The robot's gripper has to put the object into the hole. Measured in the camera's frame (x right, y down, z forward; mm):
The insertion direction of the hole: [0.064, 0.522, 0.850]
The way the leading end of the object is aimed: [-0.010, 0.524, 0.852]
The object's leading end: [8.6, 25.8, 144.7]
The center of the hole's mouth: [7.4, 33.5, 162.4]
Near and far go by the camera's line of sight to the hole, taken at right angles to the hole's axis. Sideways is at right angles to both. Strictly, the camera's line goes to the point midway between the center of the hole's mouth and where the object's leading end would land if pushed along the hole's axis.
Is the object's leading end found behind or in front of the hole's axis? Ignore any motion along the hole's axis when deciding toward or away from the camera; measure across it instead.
In front

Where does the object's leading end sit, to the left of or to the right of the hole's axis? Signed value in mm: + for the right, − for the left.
2.4

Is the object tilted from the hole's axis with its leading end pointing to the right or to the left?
Left
